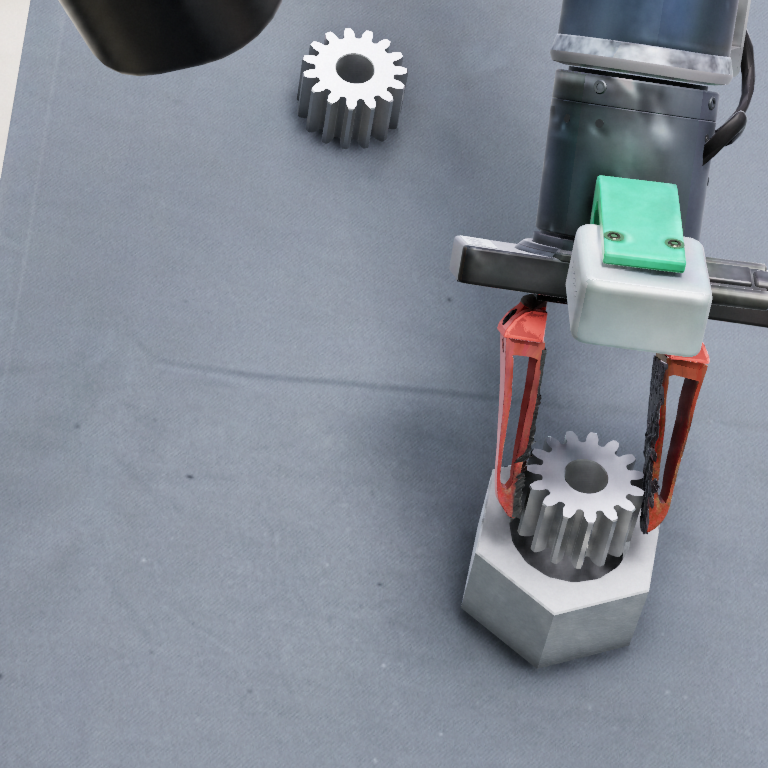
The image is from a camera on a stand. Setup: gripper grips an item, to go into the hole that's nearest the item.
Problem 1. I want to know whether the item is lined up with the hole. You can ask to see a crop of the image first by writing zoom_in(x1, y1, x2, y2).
zoom_in(450, 430, 680, 660)
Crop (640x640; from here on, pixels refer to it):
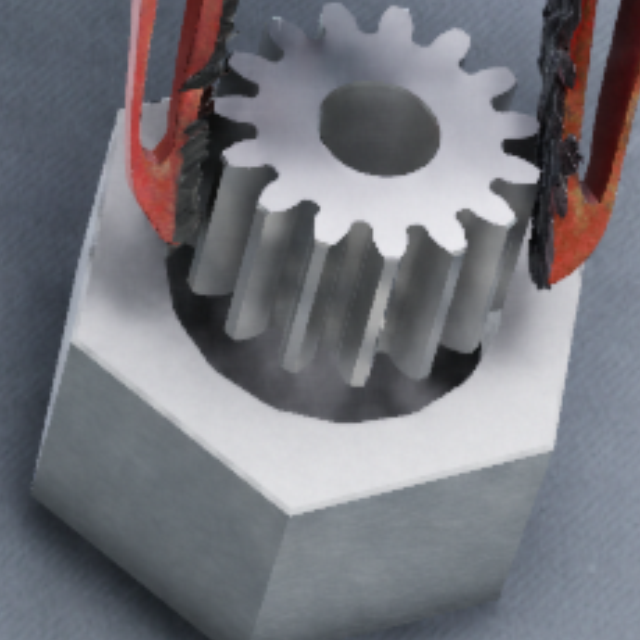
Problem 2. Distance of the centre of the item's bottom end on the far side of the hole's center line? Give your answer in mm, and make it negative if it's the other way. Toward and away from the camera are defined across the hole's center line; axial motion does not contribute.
+1
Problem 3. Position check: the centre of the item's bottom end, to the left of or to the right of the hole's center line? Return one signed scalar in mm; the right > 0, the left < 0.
0
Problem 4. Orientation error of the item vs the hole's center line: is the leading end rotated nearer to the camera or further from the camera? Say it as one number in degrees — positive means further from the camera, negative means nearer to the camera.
-8
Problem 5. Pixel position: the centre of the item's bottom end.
[342, 256]
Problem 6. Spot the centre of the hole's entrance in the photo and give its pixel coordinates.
[334, 275]
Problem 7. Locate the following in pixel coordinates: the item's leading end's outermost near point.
[304, 378]
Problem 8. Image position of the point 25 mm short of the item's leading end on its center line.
[378, 130]
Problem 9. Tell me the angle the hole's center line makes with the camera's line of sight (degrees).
33°
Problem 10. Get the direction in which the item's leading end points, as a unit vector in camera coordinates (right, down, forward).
[-0.13, 0.67, 0.73]
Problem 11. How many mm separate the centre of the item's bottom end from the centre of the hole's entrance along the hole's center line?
4 mm
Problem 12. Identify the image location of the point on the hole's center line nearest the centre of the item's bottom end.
[339, 259]
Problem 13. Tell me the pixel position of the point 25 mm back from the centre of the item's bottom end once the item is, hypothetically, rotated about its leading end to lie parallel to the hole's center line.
[375, 151]
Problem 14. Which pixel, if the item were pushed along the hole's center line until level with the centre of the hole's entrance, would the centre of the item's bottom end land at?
[337, 273]
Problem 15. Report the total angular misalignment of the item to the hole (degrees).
8°
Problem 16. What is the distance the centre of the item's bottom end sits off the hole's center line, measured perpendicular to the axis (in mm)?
1 mm
